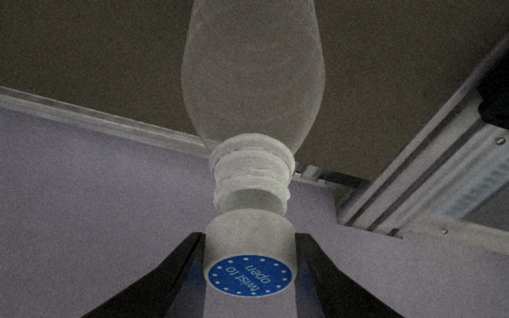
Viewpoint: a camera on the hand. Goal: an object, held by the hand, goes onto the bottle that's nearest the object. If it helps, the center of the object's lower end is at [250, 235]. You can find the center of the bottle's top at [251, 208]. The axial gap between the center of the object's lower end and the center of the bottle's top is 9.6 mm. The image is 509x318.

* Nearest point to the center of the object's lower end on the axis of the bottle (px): [251, 232]
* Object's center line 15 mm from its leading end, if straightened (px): [249, 276]
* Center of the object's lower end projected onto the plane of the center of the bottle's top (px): [250, 212]
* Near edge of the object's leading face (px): [250, 208]
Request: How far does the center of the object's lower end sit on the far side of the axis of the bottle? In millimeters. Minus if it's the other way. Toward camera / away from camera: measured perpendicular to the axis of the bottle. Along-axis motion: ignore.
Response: 2.0
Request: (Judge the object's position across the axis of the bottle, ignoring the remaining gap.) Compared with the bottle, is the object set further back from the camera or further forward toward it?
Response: Further back
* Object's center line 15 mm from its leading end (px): [250, 275]
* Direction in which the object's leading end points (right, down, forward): [0.00, -0.73, 0.69]
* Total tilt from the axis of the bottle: 1°
